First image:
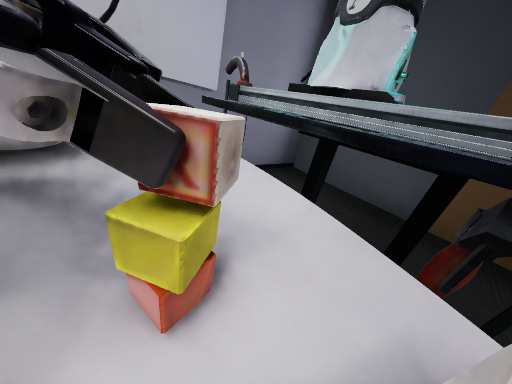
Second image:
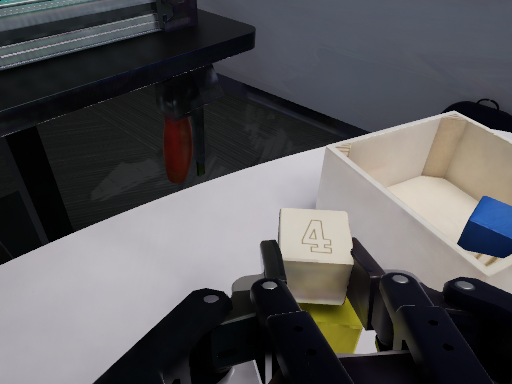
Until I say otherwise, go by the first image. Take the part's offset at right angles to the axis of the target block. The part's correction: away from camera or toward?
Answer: Toward the camera.

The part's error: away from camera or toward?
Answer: Away from the camera.

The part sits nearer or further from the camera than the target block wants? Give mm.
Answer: Further, 5.5 mm.

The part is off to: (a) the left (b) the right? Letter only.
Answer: b

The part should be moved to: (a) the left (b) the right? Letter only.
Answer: a

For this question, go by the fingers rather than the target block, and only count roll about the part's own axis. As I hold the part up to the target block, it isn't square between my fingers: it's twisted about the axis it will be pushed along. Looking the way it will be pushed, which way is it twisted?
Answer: Clockwise

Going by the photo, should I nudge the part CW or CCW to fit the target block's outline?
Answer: Nudge it 4.3° CW.

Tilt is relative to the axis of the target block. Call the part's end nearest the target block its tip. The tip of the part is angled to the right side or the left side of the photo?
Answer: It is angled to the right side.

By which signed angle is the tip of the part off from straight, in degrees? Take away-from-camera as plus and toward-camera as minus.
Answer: -2.1°

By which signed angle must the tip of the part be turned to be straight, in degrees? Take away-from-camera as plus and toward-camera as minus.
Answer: +2.1°
